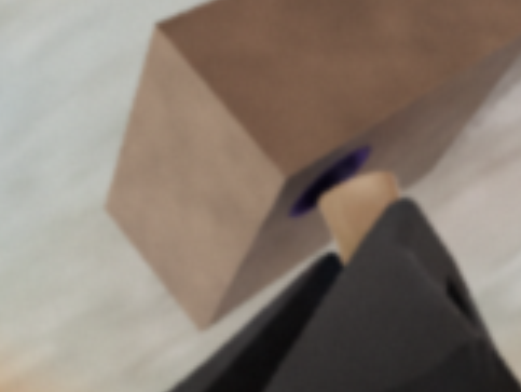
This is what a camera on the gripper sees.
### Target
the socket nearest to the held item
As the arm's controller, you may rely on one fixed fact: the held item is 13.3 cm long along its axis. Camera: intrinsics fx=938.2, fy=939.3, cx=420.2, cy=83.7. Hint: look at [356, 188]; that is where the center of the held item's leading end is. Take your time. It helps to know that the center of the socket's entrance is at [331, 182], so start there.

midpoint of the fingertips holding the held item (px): [385, 259]
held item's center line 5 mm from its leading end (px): [368, 219]
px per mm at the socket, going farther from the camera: 1.4
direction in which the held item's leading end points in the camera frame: [-0.36, -0.88, 0.32]
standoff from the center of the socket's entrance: 4.9 mm
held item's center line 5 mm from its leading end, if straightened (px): [378, 213]
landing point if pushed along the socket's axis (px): [335, 164]
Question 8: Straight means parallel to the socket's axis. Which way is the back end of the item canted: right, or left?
It's canted left.
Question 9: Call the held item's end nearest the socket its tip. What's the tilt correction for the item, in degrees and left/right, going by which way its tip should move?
20° left
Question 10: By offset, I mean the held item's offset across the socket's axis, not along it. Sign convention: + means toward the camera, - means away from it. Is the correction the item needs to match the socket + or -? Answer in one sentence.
The correction is -.
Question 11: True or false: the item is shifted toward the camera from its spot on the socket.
True
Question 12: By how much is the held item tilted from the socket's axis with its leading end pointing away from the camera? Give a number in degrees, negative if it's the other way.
4
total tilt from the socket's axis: 20 deg
